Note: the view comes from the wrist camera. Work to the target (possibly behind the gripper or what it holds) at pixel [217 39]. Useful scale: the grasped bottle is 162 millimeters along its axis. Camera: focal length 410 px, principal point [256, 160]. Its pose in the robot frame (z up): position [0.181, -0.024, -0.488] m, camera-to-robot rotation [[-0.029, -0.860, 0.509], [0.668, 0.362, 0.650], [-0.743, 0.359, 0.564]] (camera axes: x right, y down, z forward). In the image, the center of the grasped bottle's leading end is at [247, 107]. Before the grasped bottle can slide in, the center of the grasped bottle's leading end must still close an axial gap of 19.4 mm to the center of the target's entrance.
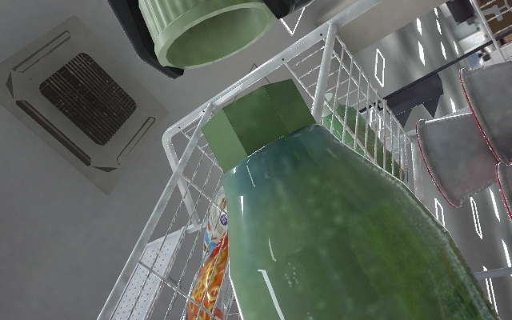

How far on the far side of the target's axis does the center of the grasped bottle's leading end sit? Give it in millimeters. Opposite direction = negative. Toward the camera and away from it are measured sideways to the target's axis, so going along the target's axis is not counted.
-0.1

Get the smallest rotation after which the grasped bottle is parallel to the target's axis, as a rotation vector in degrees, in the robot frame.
[3, 4, 2]

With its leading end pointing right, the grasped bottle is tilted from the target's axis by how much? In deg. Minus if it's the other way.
-5.3

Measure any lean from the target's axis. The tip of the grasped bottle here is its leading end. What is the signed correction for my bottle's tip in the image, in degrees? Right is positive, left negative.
5.3°

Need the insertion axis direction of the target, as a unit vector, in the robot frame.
[0.84, -0.55, 0.01]

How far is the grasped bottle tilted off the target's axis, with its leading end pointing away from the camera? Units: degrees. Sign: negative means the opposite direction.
1.6

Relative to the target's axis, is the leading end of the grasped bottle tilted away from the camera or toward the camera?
away
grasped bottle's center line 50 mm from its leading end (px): [347, 286]
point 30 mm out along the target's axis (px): [264, 145]
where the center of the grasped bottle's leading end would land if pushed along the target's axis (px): [217, 39]
